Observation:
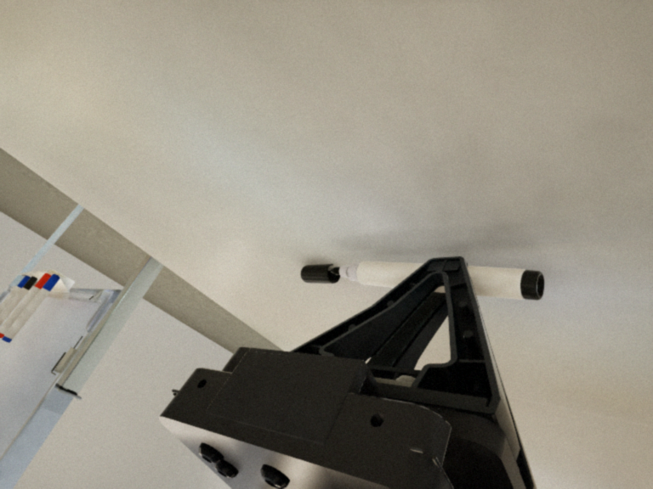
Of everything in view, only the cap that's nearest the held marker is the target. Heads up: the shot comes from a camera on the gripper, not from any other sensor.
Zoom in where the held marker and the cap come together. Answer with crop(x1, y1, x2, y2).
crop(270, 210, 380, 320)
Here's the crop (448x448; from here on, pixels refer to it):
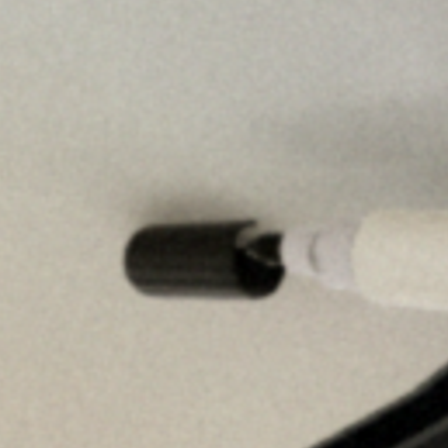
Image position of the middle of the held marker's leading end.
(249, 246)
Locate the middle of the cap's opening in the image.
(260, 259)
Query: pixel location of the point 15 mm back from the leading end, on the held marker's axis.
(344, 253)
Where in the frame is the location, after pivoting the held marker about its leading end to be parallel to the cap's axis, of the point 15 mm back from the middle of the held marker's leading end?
(340, 243)
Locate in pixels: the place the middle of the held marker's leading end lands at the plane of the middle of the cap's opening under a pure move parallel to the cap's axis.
(192, 247)
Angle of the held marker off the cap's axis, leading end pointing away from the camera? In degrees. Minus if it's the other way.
-2.8
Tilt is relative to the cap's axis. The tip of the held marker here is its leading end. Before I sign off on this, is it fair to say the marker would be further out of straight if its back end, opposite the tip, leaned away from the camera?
Yes
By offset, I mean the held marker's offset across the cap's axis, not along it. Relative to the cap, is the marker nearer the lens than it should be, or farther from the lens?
Nearer
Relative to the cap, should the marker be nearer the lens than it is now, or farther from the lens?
Farther
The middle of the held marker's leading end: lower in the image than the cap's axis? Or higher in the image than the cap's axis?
higher
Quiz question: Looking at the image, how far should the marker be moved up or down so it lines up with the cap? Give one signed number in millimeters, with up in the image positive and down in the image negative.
-1.7 mm
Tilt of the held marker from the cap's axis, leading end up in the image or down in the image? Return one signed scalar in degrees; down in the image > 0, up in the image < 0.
-4.2
